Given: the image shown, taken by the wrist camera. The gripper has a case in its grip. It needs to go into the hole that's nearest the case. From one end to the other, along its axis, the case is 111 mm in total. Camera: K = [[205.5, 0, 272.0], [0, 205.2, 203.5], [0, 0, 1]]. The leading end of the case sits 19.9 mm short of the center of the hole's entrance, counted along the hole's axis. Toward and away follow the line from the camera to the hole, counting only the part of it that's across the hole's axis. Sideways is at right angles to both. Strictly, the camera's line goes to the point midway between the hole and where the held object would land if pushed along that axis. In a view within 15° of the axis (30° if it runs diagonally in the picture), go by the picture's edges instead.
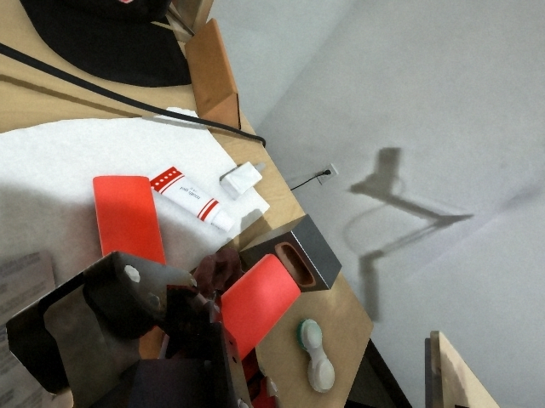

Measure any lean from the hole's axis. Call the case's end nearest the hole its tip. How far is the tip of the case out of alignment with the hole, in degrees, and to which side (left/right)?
5 degrees, right
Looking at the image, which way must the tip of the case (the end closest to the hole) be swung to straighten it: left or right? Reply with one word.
left
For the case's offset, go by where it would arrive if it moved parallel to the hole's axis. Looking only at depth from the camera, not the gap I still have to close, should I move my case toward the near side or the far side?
Toward the far side.
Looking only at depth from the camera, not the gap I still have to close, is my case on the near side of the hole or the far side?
It's on the near side.
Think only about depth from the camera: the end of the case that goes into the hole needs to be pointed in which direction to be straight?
Away from the camera
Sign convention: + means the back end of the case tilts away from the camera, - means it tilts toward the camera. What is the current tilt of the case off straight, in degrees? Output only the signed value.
+15
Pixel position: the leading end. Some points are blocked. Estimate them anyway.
(283, 273)
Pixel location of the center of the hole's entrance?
(294, 265)
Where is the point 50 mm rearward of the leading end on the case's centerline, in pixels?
(236, 322)
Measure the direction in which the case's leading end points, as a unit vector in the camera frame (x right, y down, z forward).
[0.69, -0.52, 0.51]
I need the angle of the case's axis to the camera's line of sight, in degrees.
70 degrees
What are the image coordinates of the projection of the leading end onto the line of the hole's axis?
(283, 279)
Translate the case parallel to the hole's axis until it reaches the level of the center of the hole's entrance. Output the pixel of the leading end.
(294, 259)
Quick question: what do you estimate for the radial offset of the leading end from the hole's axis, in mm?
7 mm
